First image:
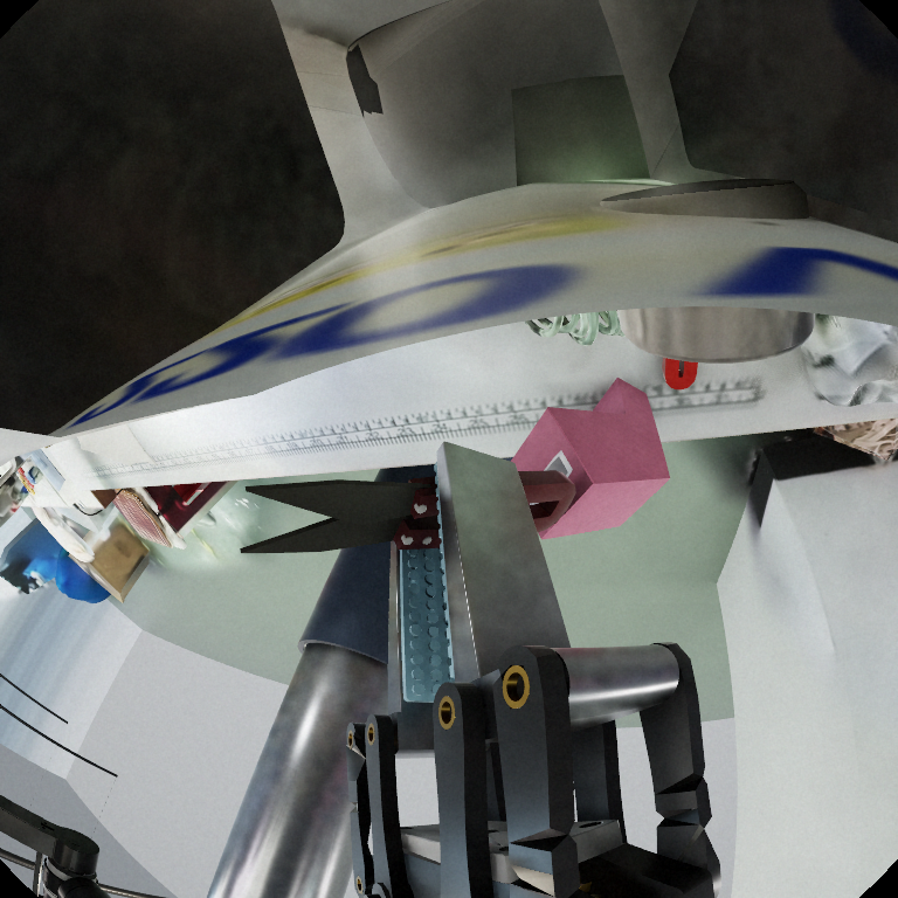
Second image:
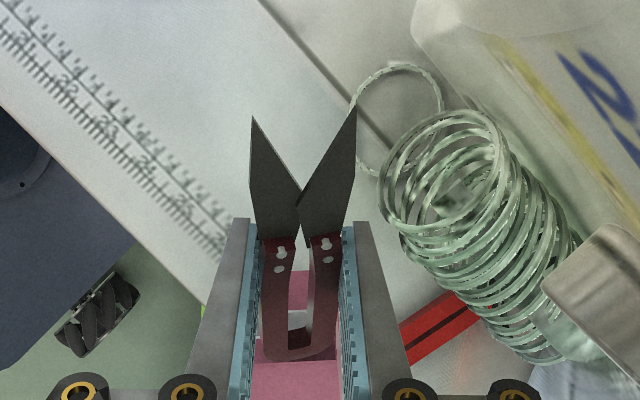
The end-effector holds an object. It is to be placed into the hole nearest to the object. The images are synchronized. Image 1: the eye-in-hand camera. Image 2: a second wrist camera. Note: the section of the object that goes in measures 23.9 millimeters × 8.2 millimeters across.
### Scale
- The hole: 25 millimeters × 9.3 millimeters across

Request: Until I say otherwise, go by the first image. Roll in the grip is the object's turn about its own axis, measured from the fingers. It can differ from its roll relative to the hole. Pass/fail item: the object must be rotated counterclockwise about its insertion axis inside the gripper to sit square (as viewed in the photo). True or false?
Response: False

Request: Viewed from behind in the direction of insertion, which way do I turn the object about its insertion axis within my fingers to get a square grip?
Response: Clockwise

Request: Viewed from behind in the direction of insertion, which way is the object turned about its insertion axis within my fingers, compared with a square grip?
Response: Anticlockwise

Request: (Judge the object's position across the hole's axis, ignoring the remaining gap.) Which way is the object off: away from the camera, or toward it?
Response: toward

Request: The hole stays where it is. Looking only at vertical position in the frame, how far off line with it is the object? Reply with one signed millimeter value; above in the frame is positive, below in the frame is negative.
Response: -7.1 mm

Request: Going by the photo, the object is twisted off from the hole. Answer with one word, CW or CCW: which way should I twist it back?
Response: CW

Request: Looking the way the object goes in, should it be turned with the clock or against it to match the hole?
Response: With it

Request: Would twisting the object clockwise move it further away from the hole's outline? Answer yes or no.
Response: No

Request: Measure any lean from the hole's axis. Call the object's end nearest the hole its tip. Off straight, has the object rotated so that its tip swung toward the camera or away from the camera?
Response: Away from the camera

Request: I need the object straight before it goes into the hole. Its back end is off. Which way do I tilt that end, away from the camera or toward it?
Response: Away from the camera.
